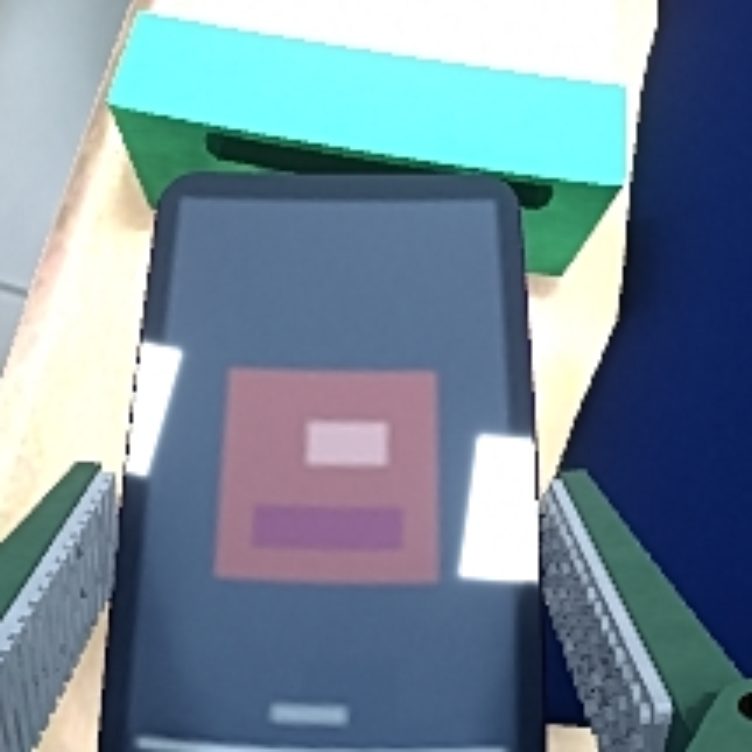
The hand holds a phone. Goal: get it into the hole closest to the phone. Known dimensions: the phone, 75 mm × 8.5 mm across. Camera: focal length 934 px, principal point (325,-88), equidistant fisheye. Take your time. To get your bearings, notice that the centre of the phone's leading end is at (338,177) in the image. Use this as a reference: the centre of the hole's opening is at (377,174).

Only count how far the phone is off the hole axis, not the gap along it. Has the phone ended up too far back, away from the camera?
No
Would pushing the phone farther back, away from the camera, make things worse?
No
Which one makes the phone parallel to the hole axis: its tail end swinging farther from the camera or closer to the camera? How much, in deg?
farther, 3°
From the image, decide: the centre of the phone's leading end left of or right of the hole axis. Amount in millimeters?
left, 8 mm
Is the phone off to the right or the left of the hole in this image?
The left
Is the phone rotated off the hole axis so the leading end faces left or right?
left
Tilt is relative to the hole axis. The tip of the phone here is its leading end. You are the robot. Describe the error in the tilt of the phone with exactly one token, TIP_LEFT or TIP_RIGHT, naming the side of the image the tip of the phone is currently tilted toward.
TIP_LEFT
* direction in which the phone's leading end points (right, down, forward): [0.03, -0.72, 0.69]
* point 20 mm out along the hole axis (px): (362,255)
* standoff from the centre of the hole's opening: 9 mm
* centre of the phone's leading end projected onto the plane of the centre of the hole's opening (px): (346,140)
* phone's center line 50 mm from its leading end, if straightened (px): (290,407)
